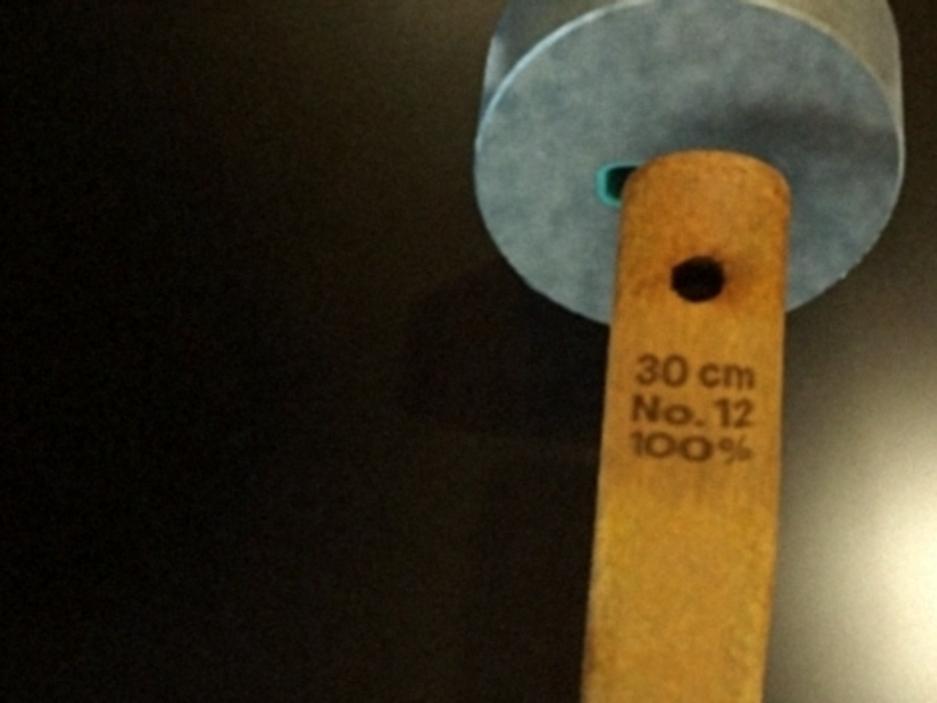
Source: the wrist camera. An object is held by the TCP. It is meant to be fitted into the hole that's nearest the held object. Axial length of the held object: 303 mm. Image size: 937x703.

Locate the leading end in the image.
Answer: [706, 168]
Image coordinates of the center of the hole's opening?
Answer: [683, 188]
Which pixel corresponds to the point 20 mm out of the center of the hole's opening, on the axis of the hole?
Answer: [678, 293]
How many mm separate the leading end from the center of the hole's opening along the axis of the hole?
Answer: 9 mm
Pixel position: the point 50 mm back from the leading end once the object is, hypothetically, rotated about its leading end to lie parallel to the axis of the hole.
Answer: [694, 469]
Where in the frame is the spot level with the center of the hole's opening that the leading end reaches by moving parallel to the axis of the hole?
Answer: [708, 121]
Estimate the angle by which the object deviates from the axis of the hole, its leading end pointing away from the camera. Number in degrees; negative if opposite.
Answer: -7
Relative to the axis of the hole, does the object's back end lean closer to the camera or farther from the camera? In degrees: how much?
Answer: farther, 7°
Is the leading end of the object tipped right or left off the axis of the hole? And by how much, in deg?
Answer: right, 1°
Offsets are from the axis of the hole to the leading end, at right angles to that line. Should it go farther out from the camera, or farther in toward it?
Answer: Farther out from the camera, 11 mm.
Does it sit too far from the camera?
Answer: No.
